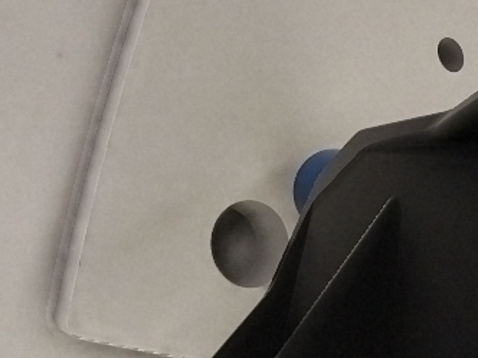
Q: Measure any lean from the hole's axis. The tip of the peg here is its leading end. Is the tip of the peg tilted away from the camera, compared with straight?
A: Yes

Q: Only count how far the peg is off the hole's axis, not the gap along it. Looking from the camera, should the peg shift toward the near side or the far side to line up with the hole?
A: Near side

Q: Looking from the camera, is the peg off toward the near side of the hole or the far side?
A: Far side

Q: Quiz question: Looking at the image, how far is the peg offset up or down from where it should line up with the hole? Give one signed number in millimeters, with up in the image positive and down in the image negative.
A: +8 mm

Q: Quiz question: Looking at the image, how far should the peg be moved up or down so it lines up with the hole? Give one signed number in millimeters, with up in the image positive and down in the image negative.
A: -8 mm

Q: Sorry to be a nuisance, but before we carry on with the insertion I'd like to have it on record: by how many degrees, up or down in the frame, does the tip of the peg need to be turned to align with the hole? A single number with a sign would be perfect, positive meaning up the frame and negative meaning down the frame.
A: -8°
